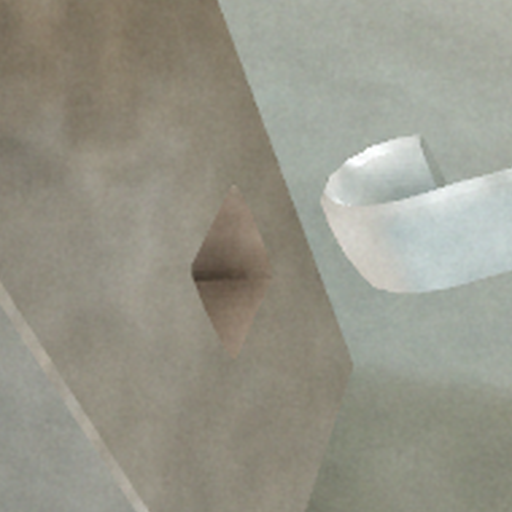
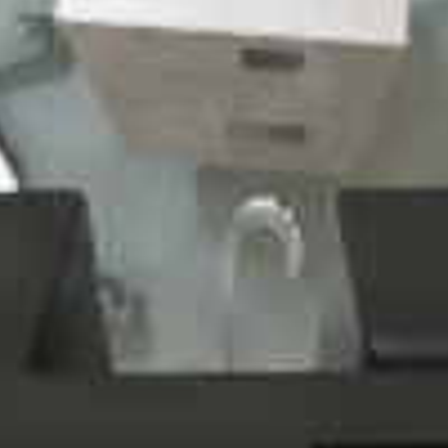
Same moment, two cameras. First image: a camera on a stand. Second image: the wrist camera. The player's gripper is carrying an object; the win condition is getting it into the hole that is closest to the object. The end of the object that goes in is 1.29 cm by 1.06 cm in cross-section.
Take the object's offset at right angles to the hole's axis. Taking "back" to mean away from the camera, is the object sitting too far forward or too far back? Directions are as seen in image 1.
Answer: too far forward

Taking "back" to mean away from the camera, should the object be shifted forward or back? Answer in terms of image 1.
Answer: back

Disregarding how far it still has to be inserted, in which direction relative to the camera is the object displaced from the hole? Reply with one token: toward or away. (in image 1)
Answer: toward

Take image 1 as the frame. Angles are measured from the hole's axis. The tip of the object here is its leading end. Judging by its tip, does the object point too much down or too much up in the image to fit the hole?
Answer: down

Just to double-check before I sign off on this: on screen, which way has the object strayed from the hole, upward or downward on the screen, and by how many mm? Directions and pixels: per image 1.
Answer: Upward, 3.6 mm

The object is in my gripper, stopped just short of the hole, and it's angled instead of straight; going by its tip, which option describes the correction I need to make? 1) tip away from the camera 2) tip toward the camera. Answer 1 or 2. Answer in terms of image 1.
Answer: 2

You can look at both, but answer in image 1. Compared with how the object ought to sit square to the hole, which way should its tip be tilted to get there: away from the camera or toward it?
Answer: Toward it

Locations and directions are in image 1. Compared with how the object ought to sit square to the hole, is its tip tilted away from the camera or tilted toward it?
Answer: Away from the camera
